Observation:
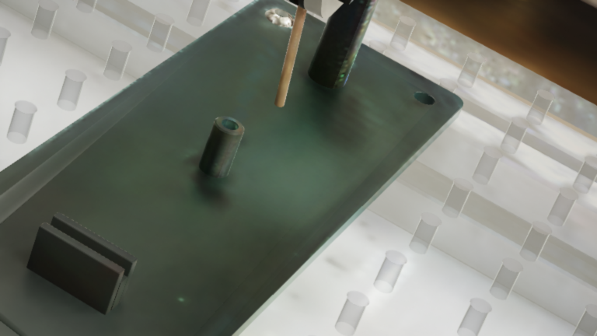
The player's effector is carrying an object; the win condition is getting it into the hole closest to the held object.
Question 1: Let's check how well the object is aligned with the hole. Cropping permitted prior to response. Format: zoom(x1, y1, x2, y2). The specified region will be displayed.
zoom(140, 0, 370, 230)
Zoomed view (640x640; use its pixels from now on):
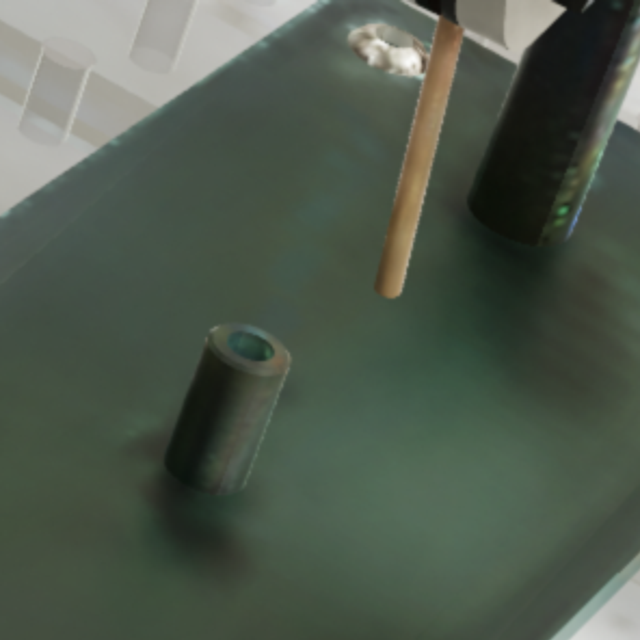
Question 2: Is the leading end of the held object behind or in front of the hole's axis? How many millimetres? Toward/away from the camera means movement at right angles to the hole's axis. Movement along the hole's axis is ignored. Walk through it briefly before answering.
Leading end at (386, 292), hole at (250, 346)
Gap along the axis ≈ 10.5 mm
Pushed straight in, it lands at (350, 386)
Its miss has a component of 2.0 px toward the viewer
Scale that way ≈ 5.57 px/mm
Offset = 2.0 / 5.57 = 0.4 mm
Answer: 0.4 mm in front
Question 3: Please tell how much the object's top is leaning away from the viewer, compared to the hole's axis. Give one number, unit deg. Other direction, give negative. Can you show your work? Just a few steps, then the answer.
If it were straight, the object would be seen about 61° from end-on
It's seen about 64° from end-on
Its top leans 64 - 61 = 3° away from the viewer, so its leading end points toward the viewer
Answer: 3
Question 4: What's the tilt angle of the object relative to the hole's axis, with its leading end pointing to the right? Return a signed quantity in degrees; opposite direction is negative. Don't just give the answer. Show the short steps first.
Leading end at (386, 292)
20 mm back along its center line: (434, 93)
If it were straight, that would be at (458, 106)
The difference has a component of 26.3 px to the left
At about 11.39 px/mm, that's 26.3 / 11.39 = 2.3 mm
Its top leans asin(2.3 / 20) = 7° that way, so its leading end points to the right
Answer: 7
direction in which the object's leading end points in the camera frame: [-0.22, 0.86, 0.47]
